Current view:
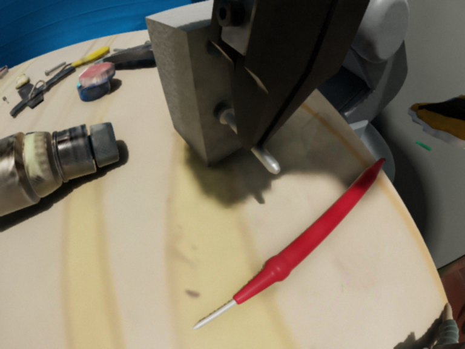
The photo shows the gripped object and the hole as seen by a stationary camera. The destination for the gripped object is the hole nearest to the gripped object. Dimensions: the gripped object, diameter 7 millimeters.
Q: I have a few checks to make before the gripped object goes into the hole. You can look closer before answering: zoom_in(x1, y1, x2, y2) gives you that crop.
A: zoom_in(180, 70, 290, 180)
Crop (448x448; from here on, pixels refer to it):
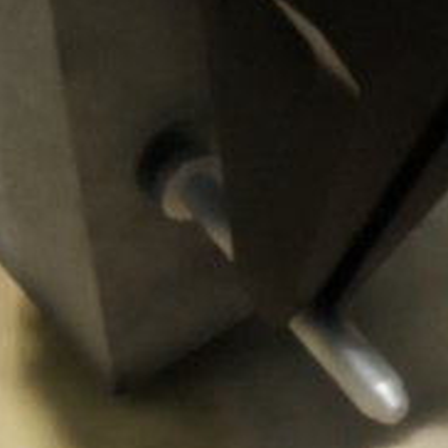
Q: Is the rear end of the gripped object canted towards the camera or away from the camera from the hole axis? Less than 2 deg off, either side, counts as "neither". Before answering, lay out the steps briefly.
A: If it were straight, the gripped object would be seen about 51° from end-on
It's seen about 47° from end-on
Its rear end leans 51 - 47 = 4° towards the camera, so its leading end points away from the camera
=> towards
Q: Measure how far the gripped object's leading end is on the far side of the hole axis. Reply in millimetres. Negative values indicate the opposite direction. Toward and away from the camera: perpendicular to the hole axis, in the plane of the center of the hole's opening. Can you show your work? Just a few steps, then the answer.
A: Leading end at (180, 172), hole at (171, 163)
Gap along the axis ≈ 2.2 mm
Pushed straight in, it lands at (167, 160)
Its miss has a component of 4.9 px towards the camera
Scale that way ≈ 6.77 px/mm
Offset = 4.9 / 6.77 = 0.7 mm
=> -0.7
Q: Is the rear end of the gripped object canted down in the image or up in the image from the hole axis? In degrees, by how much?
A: 5 deg down
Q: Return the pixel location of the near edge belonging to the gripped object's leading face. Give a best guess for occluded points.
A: (160, 155)
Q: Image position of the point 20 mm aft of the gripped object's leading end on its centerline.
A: (306, 309)
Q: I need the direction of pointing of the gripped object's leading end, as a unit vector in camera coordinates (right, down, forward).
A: [-0.52, -0.71, 0.48]
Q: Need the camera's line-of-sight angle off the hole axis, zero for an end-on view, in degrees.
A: 50
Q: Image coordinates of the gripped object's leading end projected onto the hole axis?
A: (184, 175)
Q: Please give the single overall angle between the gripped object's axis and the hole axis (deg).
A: 7
